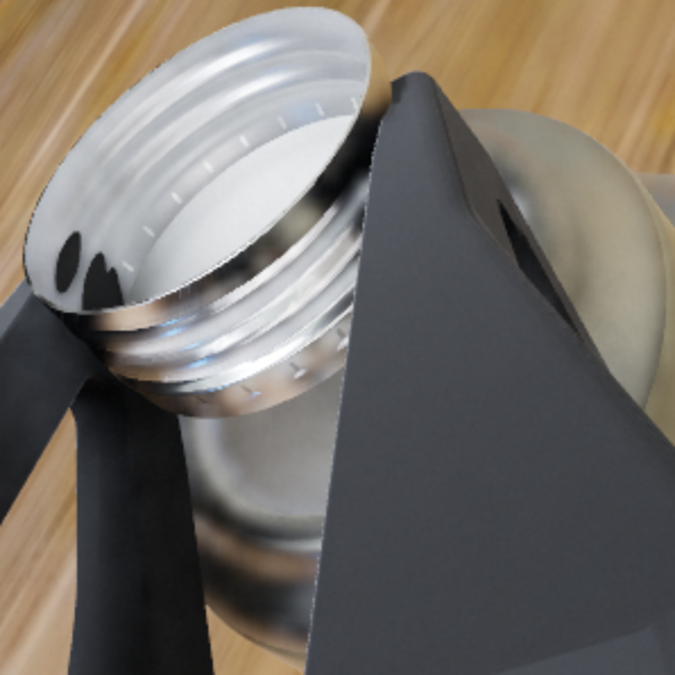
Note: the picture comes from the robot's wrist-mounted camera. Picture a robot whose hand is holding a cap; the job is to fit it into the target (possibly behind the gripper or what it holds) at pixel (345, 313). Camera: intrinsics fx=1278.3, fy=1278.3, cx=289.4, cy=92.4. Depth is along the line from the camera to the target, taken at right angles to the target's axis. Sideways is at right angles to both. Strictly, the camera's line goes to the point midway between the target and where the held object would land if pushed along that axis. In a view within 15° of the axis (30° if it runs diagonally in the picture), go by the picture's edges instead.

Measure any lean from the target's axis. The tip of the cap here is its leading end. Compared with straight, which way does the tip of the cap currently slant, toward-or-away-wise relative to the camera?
Toward the camera
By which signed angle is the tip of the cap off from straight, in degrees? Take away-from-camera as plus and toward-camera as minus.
-4°
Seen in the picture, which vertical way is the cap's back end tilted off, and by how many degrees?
Up, 7°
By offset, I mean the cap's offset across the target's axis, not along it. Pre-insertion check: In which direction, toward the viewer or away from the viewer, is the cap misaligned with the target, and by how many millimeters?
Toward the viewer, 4.0 mm
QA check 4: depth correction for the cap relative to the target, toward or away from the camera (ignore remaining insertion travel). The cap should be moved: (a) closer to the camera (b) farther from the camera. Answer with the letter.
b
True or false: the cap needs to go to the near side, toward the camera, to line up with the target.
False
